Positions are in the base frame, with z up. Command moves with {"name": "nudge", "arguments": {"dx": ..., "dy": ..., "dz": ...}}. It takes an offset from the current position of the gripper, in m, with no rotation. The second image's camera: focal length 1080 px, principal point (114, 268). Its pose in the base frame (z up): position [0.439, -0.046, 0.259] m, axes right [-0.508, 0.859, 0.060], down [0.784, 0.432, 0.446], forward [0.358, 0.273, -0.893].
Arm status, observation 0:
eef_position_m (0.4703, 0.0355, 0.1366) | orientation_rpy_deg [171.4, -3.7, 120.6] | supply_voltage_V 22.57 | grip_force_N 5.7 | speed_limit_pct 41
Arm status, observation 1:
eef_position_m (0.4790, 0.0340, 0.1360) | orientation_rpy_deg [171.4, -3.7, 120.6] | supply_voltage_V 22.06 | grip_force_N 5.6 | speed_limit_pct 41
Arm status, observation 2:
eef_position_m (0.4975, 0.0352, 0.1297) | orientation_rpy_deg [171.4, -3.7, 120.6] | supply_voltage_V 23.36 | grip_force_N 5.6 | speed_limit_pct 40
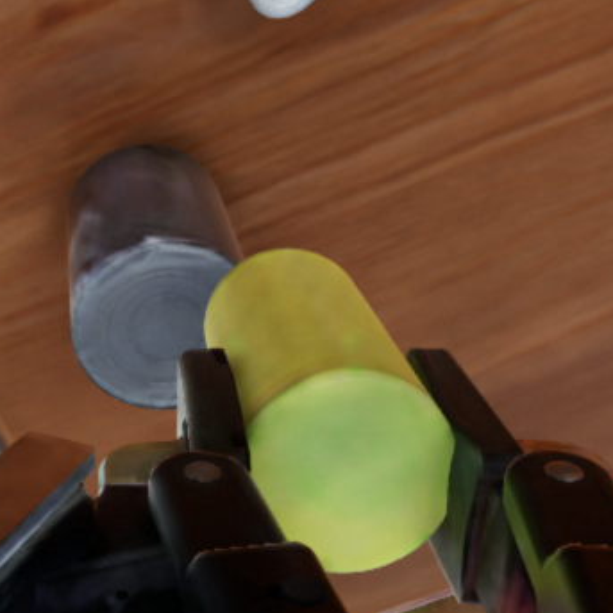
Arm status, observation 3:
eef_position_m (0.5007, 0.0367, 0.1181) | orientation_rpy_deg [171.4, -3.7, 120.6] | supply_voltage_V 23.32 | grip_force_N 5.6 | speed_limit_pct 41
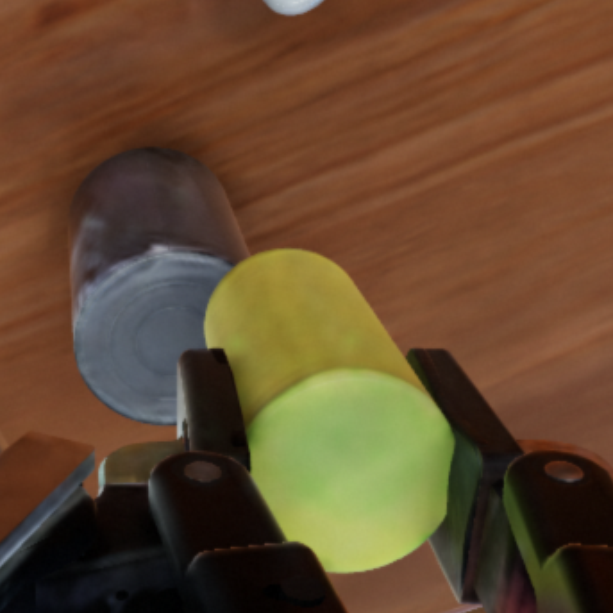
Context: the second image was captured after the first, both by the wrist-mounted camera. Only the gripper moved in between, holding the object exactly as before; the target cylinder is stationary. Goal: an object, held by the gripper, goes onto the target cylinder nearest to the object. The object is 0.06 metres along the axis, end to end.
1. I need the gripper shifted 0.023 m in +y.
{"name": "nudge", "arguments": {"dx": 0.0000, "dy": 0.0230, "dz": 0.0000}}
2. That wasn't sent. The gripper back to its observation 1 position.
{"name": "nudge", "arguments": {"dx": -0.0217, "dy": -0.0027, "dz": 0.0179}}
